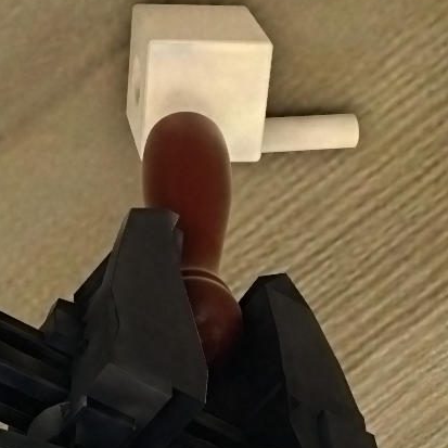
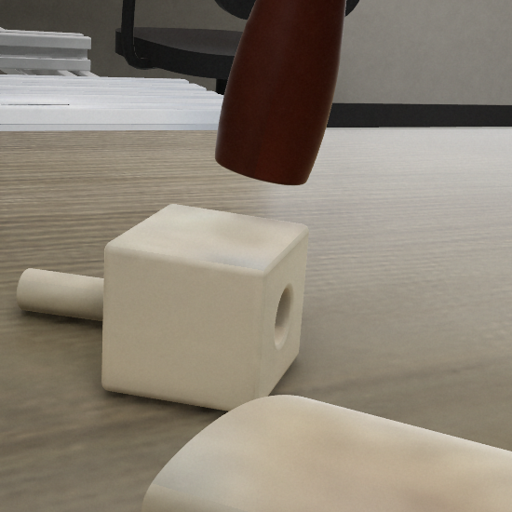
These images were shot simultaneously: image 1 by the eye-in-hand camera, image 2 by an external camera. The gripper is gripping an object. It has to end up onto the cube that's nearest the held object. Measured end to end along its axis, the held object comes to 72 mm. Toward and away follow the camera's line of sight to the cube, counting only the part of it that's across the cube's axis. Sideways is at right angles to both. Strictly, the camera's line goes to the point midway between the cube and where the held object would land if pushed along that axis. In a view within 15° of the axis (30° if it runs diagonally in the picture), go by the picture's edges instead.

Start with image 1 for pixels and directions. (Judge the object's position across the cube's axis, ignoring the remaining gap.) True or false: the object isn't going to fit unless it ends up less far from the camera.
True
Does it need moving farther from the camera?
No.
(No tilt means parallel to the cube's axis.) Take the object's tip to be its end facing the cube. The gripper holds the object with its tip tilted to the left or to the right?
The tip is tilted to the right.
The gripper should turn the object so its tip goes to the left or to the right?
So the tip goes to the left.
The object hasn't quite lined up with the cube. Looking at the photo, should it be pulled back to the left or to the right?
It should be pulled back to the right.
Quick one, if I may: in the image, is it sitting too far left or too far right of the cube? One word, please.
left
